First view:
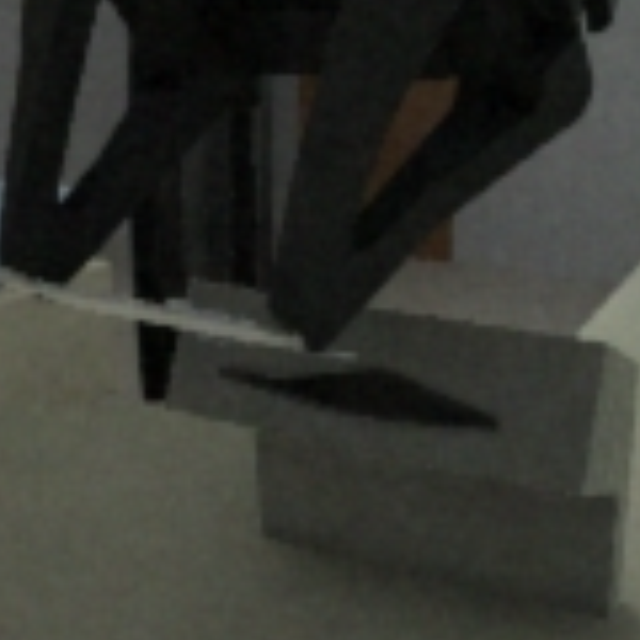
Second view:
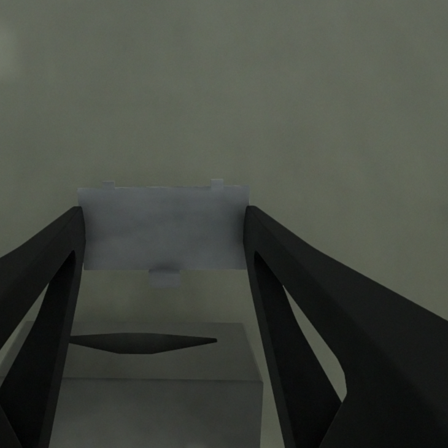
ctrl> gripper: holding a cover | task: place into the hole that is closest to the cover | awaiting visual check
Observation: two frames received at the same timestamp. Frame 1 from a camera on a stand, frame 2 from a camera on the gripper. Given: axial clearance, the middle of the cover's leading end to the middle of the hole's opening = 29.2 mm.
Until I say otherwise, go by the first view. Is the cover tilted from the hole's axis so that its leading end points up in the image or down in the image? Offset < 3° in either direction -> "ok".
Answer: ok

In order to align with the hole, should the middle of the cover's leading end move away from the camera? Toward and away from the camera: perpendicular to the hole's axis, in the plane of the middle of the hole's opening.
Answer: No

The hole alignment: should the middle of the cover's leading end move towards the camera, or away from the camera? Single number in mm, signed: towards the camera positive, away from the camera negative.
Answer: +11.9

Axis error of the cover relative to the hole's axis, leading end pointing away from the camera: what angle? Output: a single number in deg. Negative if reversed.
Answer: 0
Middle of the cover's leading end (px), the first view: (226, 330)
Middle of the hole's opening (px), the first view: (349, 387)
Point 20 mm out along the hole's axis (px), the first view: (300, 376)
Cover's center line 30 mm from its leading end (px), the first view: (120, 297)
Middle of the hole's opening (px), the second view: (136, 343)
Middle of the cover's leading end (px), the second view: (164, 284)
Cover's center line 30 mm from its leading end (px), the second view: (162, 205)
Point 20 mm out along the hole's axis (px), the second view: (134, 297)
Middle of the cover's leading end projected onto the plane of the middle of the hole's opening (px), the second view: (165, 353)
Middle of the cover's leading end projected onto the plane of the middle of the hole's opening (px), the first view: (304, 352)
